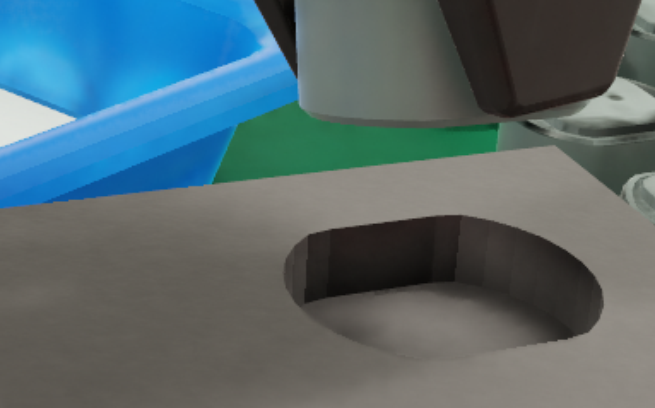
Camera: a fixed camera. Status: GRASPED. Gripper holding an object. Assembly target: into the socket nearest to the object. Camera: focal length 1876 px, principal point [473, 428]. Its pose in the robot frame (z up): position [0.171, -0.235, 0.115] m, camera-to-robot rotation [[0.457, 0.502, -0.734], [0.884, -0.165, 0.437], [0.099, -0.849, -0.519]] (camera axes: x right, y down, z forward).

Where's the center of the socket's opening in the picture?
[444, 281]
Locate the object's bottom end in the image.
[445, 112]
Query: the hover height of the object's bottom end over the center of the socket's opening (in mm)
19
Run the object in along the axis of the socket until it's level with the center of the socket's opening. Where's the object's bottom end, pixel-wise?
[428, 286]
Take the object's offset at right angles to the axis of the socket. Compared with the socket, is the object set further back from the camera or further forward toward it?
Further forward
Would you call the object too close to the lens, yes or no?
Yes
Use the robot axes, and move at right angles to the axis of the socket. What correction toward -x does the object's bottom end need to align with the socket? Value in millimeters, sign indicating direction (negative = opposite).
0
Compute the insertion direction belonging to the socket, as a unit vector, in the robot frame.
[0.00, 0.00, -1.00]
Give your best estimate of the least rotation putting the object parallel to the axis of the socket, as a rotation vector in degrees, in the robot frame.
[1, 16, 0]
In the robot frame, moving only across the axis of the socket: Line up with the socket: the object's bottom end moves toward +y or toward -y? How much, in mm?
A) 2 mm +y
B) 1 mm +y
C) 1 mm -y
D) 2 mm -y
A
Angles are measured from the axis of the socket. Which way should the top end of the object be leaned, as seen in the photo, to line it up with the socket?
Right
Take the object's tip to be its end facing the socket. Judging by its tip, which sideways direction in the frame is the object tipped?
Right
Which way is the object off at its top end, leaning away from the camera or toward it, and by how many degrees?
Away from the camera, 15°
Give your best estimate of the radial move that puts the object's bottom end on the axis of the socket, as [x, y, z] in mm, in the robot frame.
[-0.4, 2.0, 0.0]
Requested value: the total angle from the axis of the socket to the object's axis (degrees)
16
